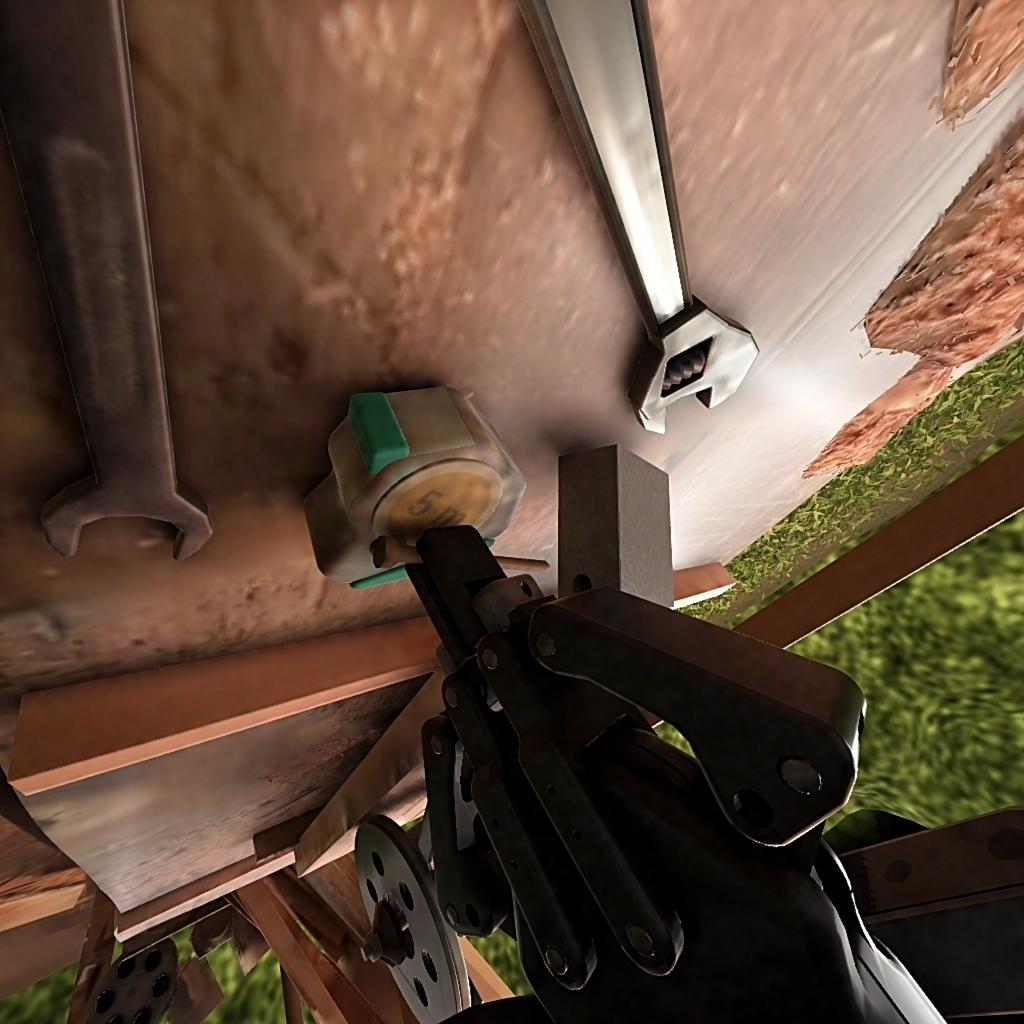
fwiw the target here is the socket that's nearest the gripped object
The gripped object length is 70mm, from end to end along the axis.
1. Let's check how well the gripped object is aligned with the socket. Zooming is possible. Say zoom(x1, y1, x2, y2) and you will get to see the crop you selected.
zoom(480, 500, 600, 620)
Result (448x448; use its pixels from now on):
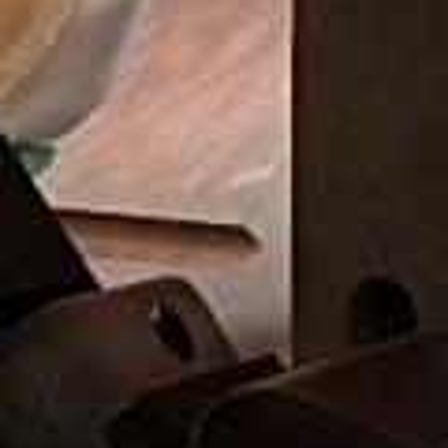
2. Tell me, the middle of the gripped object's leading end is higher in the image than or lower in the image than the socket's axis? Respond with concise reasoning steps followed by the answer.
Leading end at x=268, y=249, socket at x=380, y=318
Gap along the axis ≈ 19.1 mm
Pushed straight in, it lands at x=363, y=259
Its miss has a component of 58.6 px up in the image
Scale that way ≈ 8.89 px/mm
Offset = 58.6 / 8.89 = 6.6 mm
So: Higher
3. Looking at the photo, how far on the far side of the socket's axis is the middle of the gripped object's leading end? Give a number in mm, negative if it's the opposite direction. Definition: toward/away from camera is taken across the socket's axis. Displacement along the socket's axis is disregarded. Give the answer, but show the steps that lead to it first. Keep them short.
Leading end at x=268, y=249, socket at x=380, y=318
Gap along the axis ≈ 19.1 mm
Pushed straight in, it lands at x=363, y=259
Its miss has a component of 19.5 px farther from the camera
Scale that way ≈ 7.66 px/mm
Offset = 19.5 / 7.66 = 2.5 mm
So: 2.5
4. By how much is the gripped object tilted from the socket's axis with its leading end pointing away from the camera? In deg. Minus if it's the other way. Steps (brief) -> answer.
If it were straight, the gripped object would be seen about 35° from end-on
It's seen about 46° from end-on
Its rear end leans 46 - 35 = 11° farther from the camera, so its leading end points closer to the camera
So: -11
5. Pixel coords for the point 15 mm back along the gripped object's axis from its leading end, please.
x=161, y=240
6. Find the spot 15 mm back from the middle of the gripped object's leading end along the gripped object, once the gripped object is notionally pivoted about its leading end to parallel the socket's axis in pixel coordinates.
x=182, y=241
